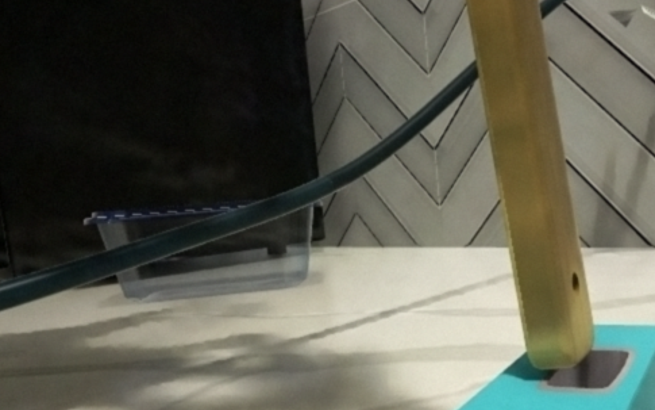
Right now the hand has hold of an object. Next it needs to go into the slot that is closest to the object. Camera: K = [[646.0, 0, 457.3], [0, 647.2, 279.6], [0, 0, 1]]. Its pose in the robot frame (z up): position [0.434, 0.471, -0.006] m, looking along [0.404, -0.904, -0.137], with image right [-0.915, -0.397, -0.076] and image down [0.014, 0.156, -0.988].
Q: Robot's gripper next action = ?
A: Tilt the object's back end 6° right and 2° to the near side, pivoting on its bottom. Shift the object 4.5 mm right and 1.5 mm to the near side. Then slide it straight in.

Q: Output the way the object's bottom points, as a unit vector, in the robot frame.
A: [-0.11, 0.01, -0.99]

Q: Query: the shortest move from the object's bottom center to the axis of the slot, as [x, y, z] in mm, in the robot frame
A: [-4.7, 0.3, 0.0]

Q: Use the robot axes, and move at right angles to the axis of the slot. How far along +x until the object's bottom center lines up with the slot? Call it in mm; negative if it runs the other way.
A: -4.7

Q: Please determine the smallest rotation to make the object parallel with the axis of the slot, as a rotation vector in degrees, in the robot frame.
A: [-1, -6, 0]
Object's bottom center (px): (567, 359)
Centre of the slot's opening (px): (591, 367)
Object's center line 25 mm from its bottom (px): (546, 231)
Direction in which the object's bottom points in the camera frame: [0.17, 0.98, 0.08]
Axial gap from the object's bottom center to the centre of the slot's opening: 1.3 mm
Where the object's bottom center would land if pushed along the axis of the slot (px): (567, 365)
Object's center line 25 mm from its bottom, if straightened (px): (560, 230)
